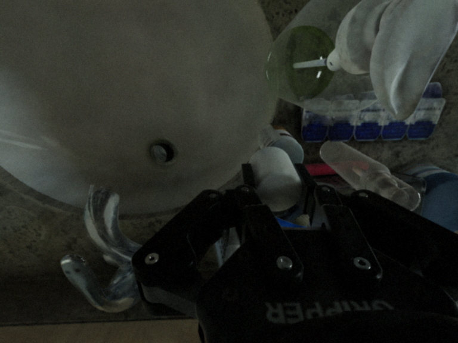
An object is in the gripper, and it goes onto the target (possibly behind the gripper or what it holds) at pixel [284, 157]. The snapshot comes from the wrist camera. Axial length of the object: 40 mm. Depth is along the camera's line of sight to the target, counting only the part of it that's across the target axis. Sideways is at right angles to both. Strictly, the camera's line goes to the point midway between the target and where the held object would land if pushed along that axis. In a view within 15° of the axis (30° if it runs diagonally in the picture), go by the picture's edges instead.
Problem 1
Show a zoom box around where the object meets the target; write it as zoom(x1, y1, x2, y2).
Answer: zoom(220, 100, 360, 240)
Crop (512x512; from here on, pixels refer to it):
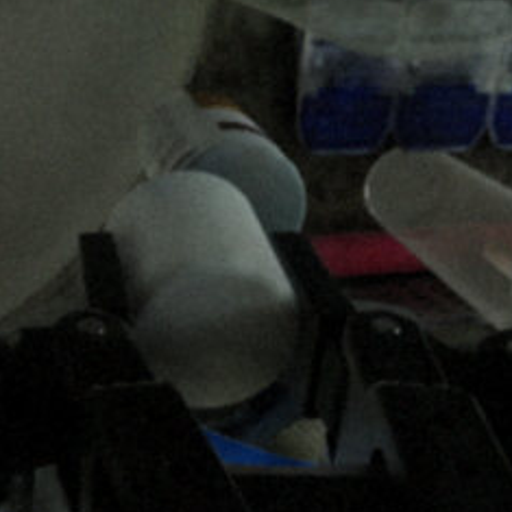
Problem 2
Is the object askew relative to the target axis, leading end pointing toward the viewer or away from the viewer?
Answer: Toward
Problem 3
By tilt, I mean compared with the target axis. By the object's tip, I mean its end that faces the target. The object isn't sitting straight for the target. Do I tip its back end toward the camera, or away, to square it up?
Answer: Toward
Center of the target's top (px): (233, 211)
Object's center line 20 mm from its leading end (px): (192, 285)
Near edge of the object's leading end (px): (148, 177)
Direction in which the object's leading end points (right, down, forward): [0.02, -0.48, 0.88]
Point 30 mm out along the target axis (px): (260, 258)
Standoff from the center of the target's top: 15.7 mm
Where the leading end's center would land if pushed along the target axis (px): (171, 217)
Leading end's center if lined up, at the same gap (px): (246, 234)
